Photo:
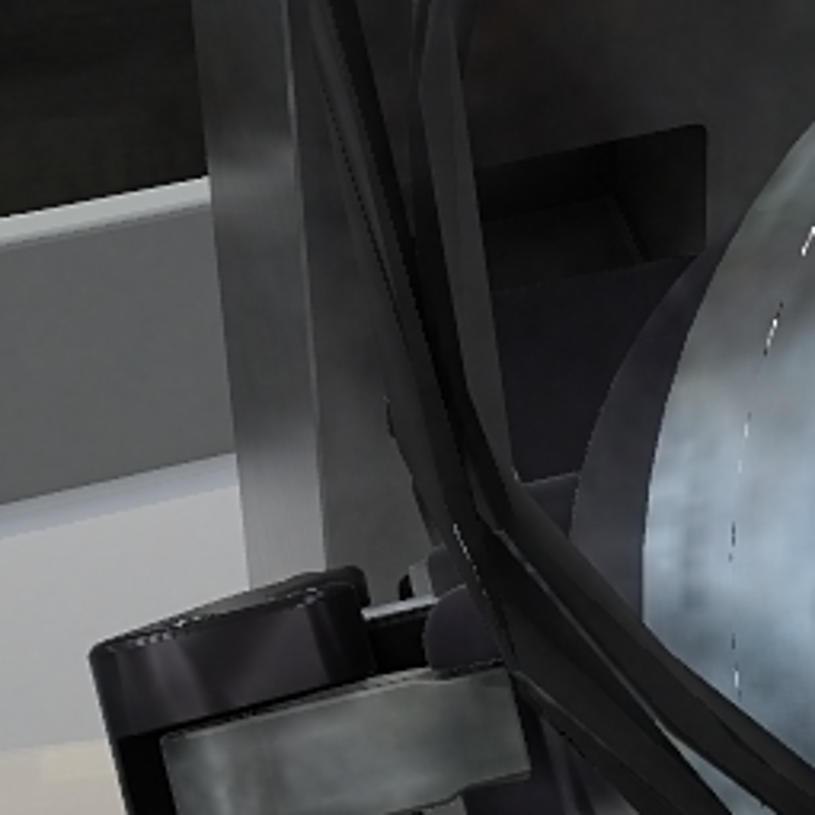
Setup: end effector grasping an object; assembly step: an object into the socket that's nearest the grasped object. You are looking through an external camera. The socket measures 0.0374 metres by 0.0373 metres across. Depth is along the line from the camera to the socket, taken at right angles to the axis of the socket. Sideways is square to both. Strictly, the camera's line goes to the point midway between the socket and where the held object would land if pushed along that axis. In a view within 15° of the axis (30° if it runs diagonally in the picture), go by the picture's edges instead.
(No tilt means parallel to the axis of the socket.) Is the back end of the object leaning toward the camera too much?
No
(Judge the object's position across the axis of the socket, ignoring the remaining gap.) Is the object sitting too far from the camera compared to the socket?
Yes
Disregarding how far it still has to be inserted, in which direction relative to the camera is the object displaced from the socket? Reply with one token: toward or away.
away
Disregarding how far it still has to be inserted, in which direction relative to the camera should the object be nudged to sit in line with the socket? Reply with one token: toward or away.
toward
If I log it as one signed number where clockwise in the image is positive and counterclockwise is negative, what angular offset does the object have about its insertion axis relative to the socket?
3°
